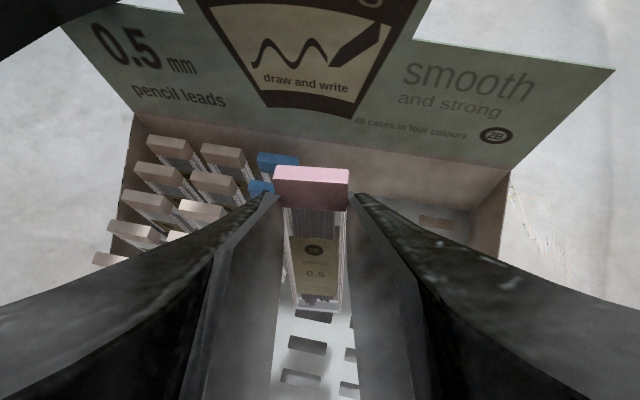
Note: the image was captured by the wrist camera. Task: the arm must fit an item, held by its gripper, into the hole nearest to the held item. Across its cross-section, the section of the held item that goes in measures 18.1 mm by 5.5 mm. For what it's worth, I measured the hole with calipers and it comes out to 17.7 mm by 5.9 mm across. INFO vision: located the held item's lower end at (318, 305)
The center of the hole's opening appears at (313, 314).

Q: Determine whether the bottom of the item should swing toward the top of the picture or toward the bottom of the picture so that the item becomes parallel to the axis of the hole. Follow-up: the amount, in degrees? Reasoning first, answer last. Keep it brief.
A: Bottom at (318, 305)
50 mm back along its center line: (314, 230)
If it were straight, that would be at (310, 279)
The difference has a component of 51.0 px toward the top of the picture
At about 3.51 px/mm, that's 51.0 / 3.51 = 14.5 mm
Its upper end leans asin(14.5 / 50) = 17° that way, so its bottom points toward the bottom of the picture
Final answer: up, 17°

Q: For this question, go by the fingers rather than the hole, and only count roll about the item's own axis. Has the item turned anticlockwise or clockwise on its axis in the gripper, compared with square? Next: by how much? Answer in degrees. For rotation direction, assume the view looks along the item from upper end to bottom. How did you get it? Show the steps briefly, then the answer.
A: Across its bottom, its midline runs from (295, 303) to (341, 307)
Square in the fingers, that would run from (295, 305) to (341, 305)
So it's rolled about 7° clockwise
Final answer: clockwise, 7°

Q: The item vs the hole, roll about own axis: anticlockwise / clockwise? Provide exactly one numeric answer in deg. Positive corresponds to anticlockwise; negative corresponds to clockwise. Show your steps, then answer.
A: Across its bottom, its midline runs from (295, 303) to (341, 307)
Matched to the hole, that would run from (295, 301) to (341, 309)
So it's rolled about 6° anticlockwise
Final answer: 6

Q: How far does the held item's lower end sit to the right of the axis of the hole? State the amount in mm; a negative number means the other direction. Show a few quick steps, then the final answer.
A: Bottom at (318, 305), hole at (313, 314)
Gap along the axis ≈ 31.3 mm
Pushed straight in, it lands at (321, 314)
Its miss has a component of 7.2 px to the right
Scale that way ≈ 2.13 px/mm
Offset = 7.2 / 2.13 = 3.4 mm
Final answer: 3.4

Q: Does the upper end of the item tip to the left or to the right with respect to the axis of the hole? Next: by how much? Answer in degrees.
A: right, 1°

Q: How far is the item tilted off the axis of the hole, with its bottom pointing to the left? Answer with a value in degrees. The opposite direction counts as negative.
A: 1

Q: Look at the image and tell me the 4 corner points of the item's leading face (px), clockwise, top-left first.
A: (296, 296), (341, 301), (340, 314), (294, 309)

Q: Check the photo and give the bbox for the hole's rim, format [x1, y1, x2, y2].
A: [294, 303, 333, 324]

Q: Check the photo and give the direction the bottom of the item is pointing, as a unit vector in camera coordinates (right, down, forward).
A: [0.02, 0.65, 0.76]

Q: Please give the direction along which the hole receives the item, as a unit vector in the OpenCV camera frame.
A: [0.04, 0.40, 0.92]

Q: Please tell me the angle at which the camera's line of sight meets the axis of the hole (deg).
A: 7°
